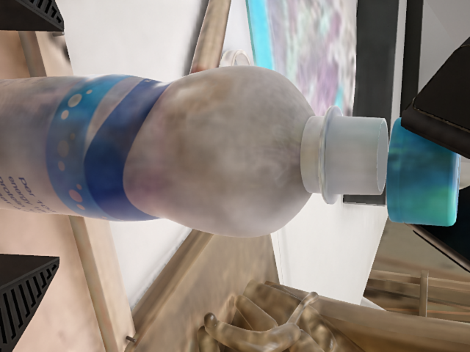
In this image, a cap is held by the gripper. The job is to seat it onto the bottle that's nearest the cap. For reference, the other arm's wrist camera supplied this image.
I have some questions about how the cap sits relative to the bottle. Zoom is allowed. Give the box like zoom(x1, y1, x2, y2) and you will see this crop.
zoom(260, 40, 470, 250)
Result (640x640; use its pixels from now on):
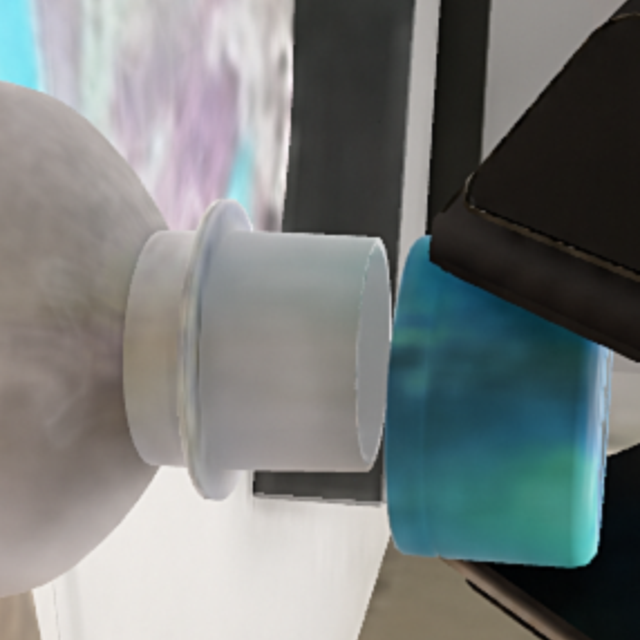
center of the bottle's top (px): (373, 355)
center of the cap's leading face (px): (411, 395)
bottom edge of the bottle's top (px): (368, 473)
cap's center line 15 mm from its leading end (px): (581, 403)
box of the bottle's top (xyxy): [353, 236, 391, 472]
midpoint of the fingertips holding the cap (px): (537, 465)
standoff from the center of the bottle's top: 5.3 mm
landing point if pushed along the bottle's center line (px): (355, 393)
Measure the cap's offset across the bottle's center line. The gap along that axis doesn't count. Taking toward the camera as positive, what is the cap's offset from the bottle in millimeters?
10.9 mm
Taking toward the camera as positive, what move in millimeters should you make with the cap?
-10.9 mm
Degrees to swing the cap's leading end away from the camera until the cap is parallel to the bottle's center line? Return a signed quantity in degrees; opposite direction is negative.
-1
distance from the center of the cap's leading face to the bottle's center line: 11.6 mm
